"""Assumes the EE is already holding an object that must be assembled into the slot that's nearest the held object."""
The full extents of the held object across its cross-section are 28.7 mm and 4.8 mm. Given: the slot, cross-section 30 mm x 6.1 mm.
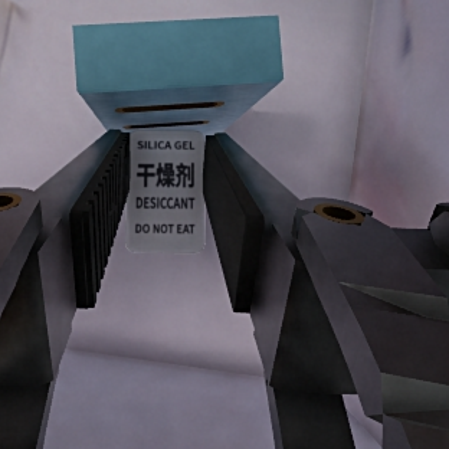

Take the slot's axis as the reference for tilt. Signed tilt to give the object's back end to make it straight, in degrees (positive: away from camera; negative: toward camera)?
+7°

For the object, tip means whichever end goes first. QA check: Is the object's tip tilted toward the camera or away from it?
The tip is tilted 7° away from the camera.

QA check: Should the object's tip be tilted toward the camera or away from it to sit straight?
The tip should be tilted 7° toward the camera.

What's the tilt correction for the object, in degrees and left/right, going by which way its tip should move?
5° left

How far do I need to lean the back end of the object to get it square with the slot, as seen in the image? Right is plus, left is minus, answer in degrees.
5°
